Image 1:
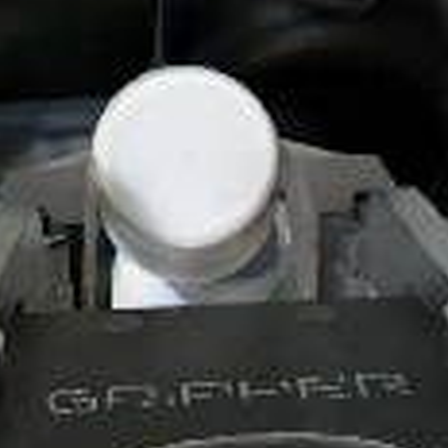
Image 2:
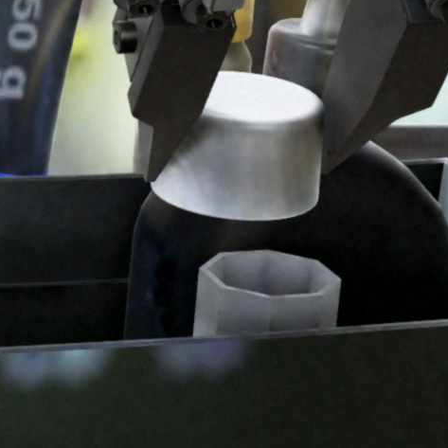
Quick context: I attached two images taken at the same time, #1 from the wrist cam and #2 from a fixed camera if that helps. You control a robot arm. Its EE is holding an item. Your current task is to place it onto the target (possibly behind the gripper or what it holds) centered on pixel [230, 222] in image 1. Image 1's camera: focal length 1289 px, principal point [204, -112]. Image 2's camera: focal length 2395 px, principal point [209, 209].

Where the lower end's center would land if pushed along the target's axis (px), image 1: [182, 226]
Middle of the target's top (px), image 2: [271, 273]
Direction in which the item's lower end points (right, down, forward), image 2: [-0.08, 0.93, 0.35]
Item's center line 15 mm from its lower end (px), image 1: [189, 162]
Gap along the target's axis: 17 mm
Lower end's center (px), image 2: [234, 191]

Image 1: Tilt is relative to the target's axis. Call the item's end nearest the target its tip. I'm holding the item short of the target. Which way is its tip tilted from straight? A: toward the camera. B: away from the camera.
B

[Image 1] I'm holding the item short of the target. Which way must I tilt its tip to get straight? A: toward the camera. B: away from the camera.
A

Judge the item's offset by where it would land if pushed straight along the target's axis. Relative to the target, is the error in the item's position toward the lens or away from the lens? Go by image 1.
Toward the lens

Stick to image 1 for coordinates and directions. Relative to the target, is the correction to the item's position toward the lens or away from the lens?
Away from the lens
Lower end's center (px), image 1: [186, 193]

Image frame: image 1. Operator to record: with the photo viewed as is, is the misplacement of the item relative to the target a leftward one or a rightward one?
Leftward

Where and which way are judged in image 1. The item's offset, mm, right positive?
-9 mm
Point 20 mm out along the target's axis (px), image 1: [238, 183]
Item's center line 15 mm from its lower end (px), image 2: [241, 116]
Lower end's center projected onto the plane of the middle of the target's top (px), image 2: [226, 275]

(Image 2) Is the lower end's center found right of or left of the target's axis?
Left
